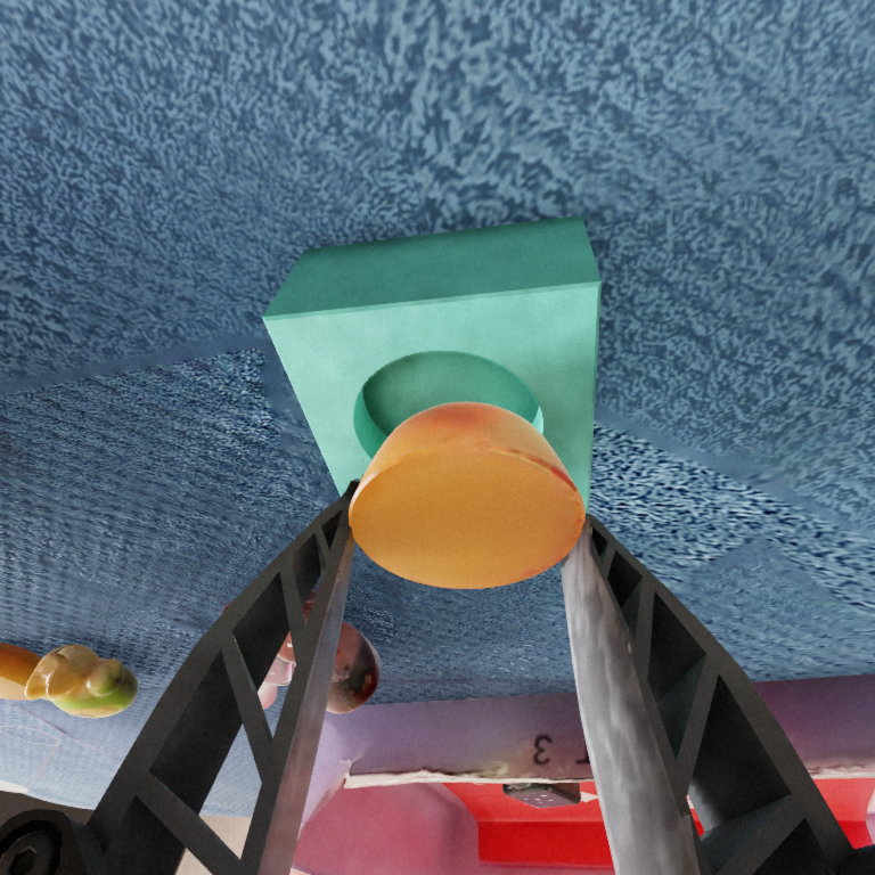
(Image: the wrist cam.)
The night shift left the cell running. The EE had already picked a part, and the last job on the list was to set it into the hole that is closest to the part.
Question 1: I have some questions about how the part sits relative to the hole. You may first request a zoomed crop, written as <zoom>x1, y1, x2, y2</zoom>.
<zoom>320, 240, 770, 690</zoom>
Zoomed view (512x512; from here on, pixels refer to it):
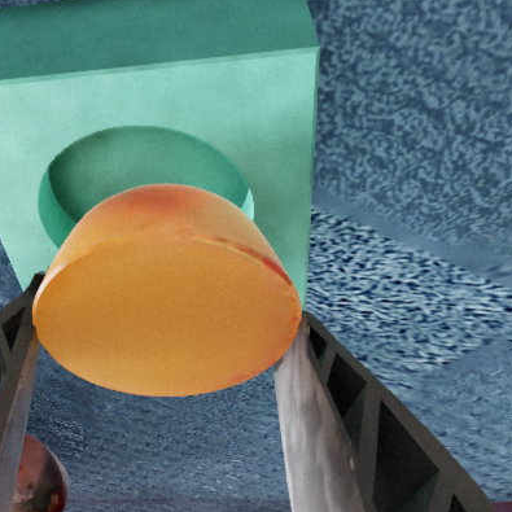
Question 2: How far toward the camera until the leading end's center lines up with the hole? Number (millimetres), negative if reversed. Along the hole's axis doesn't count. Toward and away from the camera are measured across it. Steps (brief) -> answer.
Leading end at [164, 248], hole at [144, 215]
Gap along the axis ≈ 7.4 mm
Pushed straight in, it lands at [166, 219]
Its miss has a component of 1.5 px away from the camera
Scale that way ≈ 4.1 px/mm
Offset = 1.5 / 4.1 = 0.4 mm
Final answer: +0.4
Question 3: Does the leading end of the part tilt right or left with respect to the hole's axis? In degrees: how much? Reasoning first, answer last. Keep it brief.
Leading end at [164, 248]
10 mm back along its center line: [165, 294]
If it were straight, that would be at [161, 294]
The difference has a component of 3.9 px right
At about 6.36 px/mm, that's 3.9 / 6.36 = 0.6 mm
Its rear end leans asin(0.6 / 10) = 3° that way, so its leading end points left
Final answer: Left, 3°
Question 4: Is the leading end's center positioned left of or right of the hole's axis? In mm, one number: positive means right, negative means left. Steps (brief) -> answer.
Leading end at [164, 248], hole at [144, 215]
Gap along the axis ≈ 7.4 mm
Pushed straight in, it lands at [166, 219]
Its miss has a component of 22.3 px right
Scale that way ≈ 5.61 px/mm
Offset = 22.3 / 5.61 = 4.0 mm
Final answer: +4.0
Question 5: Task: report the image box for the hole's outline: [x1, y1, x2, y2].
[37, 125, 253, 285]
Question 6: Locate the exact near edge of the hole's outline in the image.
[150, 125]
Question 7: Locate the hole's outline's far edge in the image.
[139, 285]
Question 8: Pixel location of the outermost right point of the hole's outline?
[252, 224]
